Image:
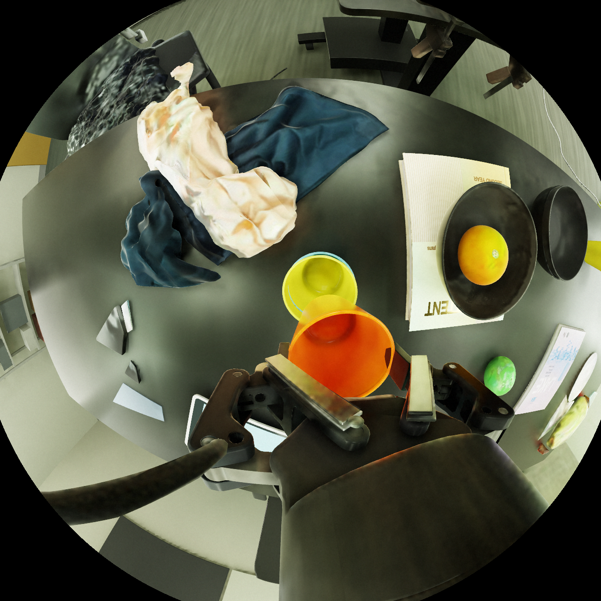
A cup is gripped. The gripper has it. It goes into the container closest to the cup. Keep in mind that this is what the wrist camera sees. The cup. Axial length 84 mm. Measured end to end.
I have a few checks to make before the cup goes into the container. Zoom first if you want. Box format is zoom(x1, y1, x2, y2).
zoom(220, 180, 430, 390)
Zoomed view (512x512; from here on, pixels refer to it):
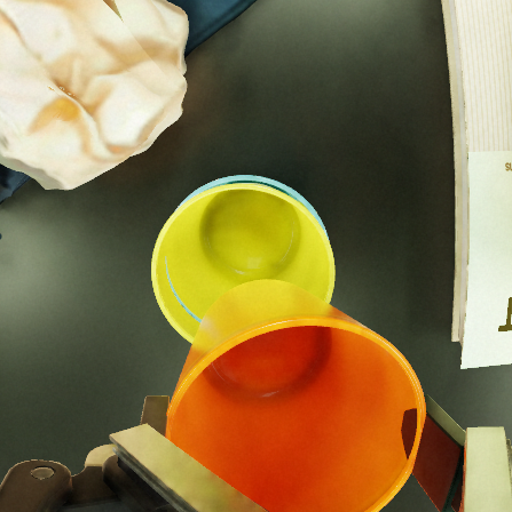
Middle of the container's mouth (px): (242, 276)
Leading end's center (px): (263, 341)
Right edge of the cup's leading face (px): (322, 344)
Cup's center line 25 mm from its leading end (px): (271, 365)
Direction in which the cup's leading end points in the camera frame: [-0.01, -0.28, 0.96]
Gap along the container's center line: 6.2 mm
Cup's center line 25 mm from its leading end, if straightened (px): (262, 368)
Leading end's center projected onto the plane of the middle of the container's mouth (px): (263, 335)
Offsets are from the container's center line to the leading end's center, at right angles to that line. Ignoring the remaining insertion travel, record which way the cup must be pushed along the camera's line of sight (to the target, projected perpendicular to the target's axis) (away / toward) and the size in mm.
Toward, 26.0 mm
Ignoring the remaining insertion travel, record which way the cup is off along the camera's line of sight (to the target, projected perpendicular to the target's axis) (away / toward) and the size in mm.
Away, 26.0 mm
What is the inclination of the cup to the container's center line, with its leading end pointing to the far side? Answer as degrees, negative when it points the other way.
+4
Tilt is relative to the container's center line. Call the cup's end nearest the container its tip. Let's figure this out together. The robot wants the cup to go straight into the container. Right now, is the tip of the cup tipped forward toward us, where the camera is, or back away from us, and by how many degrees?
Back away from us, 4 degrees.
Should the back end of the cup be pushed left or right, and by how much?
Left, 8°
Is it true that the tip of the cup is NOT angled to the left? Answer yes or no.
no
